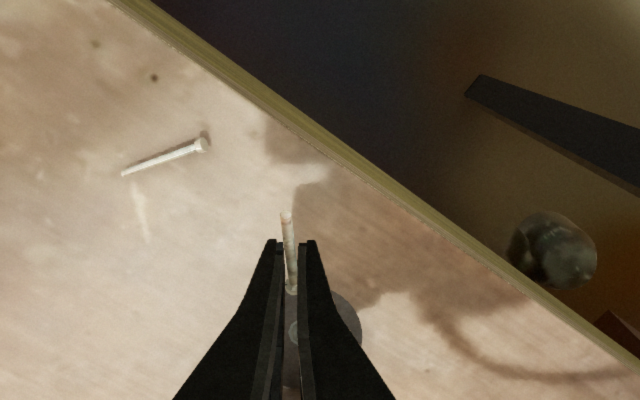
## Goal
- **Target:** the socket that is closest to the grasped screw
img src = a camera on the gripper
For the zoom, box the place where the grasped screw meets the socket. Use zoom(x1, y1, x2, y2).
zoom(230, 220, 410, 400)
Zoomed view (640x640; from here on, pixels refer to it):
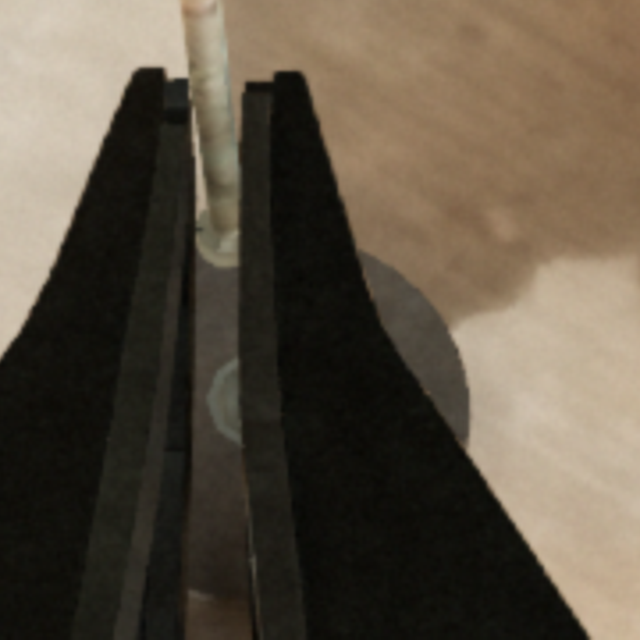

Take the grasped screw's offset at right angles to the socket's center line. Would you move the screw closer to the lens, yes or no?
Yes

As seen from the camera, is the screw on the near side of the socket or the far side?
far

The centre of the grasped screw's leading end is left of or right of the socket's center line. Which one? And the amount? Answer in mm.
3 mm left

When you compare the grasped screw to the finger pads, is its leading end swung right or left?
right

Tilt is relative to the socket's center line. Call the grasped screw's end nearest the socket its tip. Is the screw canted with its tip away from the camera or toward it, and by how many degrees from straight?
Tip away from the camera, 2°

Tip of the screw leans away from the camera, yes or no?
Yes
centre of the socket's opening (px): (264, 399)
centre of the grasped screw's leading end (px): (229, 241)
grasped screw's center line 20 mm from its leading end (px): (215, 124)
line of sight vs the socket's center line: 29 degrees
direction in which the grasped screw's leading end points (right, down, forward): [0.03, 0.67, 0.74]
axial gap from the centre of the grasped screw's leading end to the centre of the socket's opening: 21 mm
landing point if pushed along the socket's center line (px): (237, 351)
